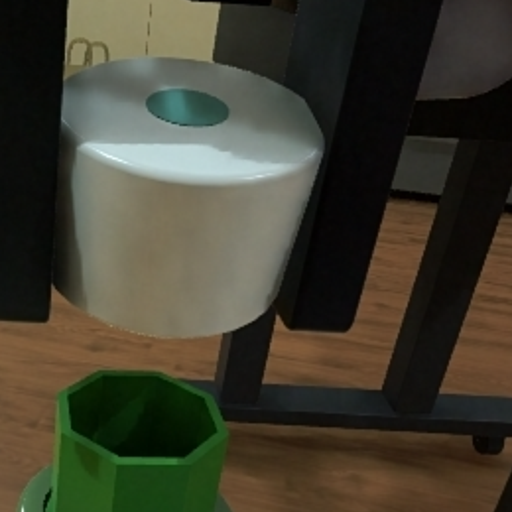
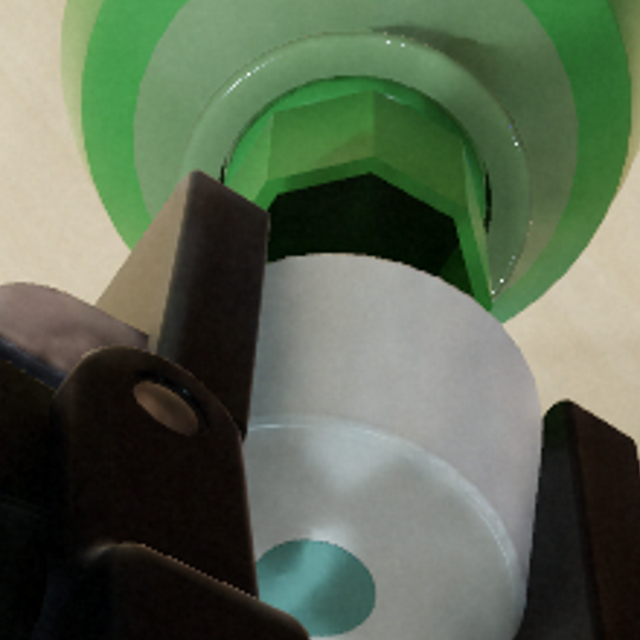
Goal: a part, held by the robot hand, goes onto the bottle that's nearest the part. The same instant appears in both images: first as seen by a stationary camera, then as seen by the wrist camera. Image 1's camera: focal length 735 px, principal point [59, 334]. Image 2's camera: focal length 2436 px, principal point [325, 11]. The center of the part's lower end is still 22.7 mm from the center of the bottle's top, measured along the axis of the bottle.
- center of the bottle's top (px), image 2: [352, 287]
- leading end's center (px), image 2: [352, 405]
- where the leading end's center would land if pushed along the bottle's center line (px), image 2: [354, 284]
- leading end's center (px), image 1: [159, 262]
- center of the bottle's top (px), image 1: [140, 413]
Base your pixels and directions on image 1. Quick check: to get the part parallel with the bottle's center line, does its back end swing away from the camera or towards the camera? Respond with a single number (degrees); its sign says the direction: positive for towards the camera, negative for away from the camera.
-13
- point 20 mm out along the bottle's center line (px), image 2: [350, 393]
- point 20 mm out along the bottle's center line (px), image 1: [157, 283]
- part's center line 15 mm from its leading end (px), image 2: [324, 535]
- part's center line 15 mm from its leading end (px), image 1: [178, 154]
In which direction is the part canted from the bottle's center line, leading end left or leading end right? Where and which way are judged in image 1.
left
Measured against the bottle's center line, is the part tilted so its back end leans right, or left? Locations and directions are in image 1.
right
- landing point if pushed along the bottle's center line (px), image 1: [140, 411]
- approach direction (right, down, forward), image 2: [0.02, -0.31, 0.95]
